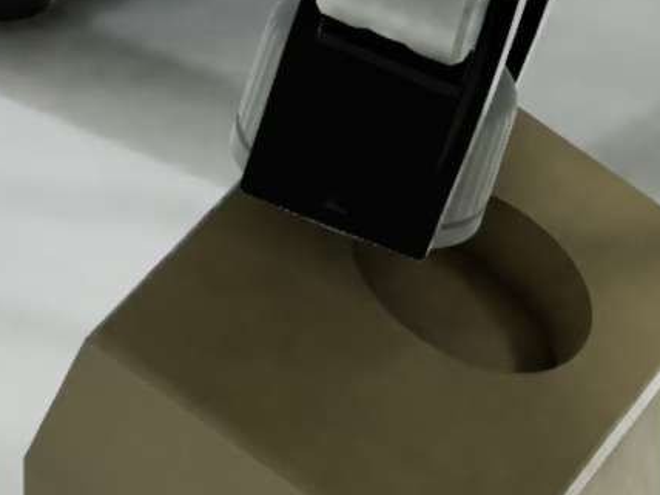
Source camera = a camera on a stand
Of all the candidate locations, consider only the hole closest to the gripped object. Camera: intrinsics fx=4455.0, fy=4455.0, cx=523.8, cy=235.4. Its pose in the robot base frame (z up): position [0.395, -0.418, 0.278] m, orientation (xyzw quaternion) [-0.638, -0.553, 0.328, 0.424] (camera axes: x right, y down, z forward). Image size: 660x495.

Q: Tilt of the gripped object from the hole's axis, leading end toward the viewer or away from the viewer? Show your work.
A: Leading end at [355, 177]
10 mm back along its center line: [382, 101]
If it were straight, that would be at [389, 117]
The difference has a component of 12.8 px away from the viewer
At about 5.82 px/mm, that's 12.8 / 5.82 = 2.2 mm
Its back end leans asin(2.2 / 10) = 13° that way, so its leading end points toward the viewer
Final answer: toward
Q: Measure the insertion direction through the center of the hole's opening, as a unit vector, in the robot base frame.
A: [-0.36, -0.29, -0.89]
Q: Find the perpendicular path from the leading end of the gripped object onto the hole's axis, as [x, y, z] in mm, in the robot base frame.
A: [0.7, 16.5, -5.7]
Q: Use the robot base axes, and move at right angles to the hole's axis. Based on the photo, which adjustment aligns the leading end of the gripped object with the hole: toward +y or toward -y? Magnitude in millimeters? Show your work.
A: Move to the right ≈ 16.6 mm, along [0.34, 0.84, -0.42]
Move away from the viewer ≈ 5.7 mm, along [-0.87, 0.45, 0.20]
y: 16.6 × 0.84 + 5.7 × 0.45 = 16.5 mm
Final answer: +y, 16.5 mm
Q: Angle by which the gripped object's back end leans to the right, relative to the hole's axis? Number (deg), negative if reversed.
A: -9
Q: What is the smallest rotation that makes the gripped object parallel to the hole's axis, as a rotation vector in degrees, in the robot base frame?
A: [-4, 15, -3]
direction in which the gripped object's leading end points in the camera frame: [-0.31, 0.83, 0.46]
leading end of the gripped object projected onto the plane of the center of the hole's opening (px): [327, 229]
